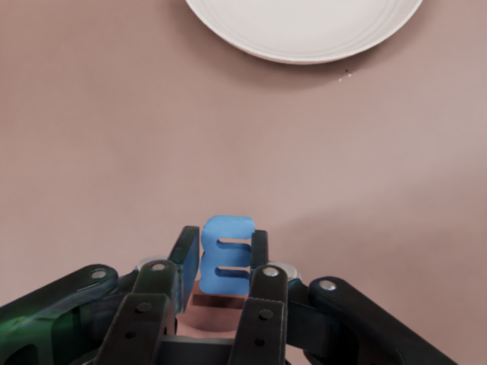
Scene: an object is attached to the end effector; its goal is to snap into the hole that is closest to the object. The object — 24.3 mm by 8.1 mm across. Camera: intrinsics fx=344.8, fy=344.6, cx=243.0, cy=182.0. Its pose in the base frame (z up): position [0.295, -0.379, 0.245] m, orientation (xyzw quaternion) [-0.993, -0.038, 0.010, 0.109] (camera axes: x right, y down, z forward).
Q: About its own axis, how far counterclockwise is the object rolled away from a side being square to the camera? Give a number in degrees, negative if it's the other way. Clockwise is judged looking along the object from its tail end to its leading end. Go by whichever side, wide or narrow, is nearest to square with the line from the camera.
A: -2
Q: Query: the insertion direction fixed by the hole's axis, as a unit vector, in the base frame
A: [0.00, -0.90, -0.44]
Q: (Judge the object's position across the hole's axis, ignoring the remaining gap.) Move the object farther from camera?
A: Yes
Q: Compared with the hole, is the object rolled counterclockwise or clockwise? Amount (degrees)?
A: Counterclockwise, 2°
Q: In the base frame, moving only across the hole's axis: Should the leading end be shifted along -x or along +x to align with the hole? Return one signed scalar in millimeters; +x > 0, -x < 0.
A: -3.1
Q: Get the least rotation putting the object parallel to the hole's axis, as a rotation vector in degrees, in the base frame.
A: [1, 0, 0]
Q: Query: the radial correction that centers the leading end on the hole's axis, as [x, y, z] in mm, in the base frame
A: [-3.1, 0.6, -1.2]
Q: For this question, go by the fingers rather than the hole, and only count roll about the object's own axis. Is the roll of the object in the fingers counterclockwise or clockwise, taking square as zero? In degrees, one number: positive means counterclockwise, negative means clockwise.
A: 1
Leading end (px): (224, 290)
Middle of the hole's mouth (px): (217, 301)
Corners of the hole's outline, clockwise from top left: (193, 294), (244, 298), (244, 309), (189, 305)
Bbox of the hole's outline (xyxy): [189, 294, 244, 309]
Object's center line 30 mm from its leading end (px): (228, 231)
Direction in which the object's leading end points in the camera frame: [-0.07, 0.98, 0.21]
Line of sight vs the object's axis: 61°
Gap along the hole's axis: 7.0 mm
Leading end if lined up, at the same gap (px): (218, 288)
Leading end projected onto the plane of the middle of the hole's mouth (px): (223, 303)
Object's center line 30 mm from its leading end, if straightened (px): (228, 231)
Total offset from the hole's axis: 3.4 mm
